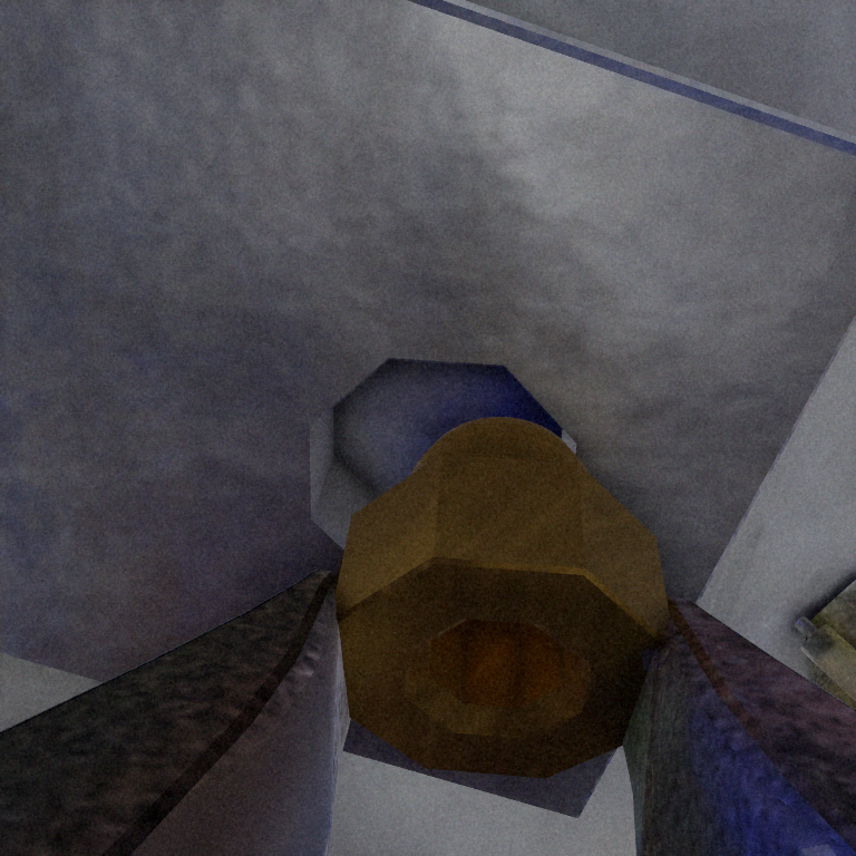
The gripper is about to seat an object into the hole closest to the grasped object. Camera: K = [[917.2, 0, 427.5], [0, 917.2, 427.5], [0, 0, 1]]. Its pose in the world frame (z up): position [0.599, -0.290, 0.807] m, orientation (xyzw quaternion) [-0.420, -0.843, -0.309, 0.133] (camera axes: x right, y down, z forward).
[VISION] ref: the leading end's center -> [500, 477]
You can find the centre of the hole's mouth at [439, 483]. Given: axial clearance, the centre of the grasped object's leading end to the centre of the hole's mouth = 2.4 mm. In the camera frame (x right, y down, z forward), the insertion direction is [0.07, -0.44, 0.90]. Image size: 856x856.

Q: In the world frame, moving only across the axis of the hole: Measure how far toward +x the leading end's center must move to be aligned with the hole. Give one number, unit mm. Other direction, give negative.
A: 4.8
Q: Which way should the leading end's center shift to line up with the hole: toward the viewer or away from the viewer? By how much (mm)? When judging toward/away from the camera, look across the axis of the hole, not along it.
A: away, 2.3 mm
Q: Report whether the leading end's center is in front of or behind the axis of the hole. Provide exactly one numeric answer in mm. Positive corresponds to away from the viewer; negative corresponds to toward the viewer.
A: -2.3
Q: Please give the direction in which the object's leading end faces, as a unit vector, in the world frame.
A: [-0.50, 0.28, -0.82]
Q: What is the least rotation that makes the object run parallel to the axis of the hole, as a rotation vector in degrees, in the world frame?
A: [6, -7, -6]
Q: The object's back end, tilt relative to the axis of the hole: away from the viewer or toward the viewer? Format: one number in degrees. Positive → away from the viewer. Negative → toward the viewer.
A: 11
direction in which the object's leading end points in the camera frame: [0.08, -0.60, 0.79]
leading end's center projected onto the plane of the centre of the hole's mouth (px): [500, 464]
